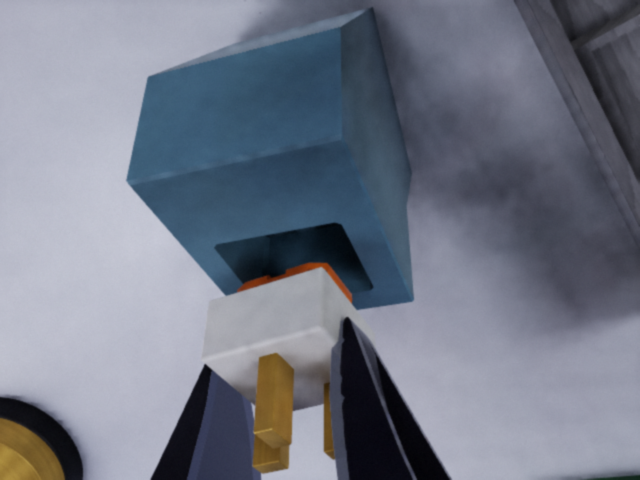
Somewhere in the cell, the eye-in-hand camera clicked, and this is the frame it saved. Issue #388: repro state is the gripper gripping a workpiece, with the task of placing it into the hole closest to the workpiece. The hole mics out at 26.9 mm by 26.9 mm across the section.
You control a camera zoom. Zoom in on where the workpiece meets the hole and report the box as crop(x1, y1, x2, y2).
crop(110, 120, 470, 480)
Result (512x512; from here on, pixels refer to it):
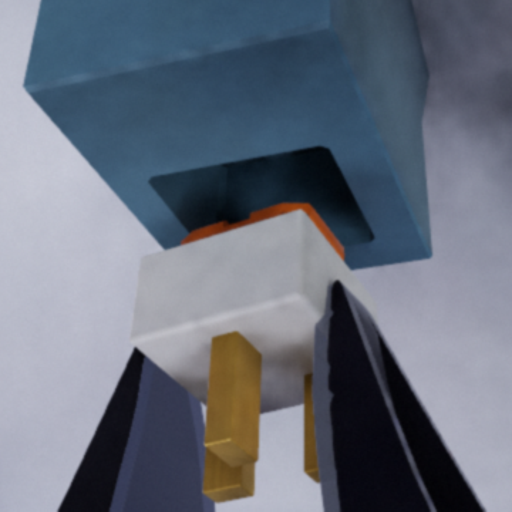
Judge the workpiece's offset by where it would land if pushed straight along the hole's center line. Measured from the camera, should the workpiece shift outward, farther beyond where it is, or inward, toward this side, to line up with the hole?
Inward
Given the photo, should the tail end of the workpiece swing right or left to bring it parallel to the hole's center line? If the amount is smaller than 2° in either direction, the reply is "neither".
neither
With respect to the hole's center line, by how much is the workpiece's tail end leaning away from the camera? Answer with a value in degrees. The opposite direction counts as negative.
-6
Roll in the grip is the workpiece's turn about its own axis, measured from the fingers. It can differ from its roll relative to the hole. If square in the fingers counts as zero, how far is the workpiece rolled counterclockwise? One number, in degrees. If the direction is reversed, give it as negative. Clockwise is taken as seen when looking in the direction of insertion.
0
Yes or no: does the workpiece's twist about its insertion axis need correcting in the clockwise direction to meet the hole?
Yes
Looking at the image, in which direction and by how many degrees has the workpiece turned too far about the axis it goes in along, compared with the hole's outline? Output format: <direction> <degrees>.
counterclockwise 8
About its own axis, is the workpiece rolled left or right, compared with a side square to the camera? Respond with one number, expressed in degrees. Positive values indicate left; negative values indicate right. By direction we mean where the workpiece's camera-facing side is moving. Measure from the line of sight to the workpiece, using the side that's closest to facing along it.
29
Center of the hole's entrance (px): (266, 211)
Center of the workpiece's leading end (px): (262, 243)
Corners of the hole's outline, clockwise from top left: (144, 178), (327, 144), (376, 241), (216, 266)
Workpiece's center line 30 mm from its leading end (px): (256, 429)
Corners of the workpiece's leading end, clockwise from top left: (172, 233), (304, 192), (350, 253), (226, 288)
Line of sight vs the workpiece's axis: 53°
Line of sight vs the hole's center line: 58°
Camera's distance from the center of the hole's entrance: 14.8 cm
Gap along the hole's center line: 4 mm
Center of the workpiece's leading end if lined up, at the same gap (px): (265, 231)
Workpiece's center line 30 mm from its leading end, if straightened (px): (256, 440)
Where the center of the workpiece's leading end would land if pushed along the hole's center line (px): (263, 223)
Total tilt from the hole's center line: 6°
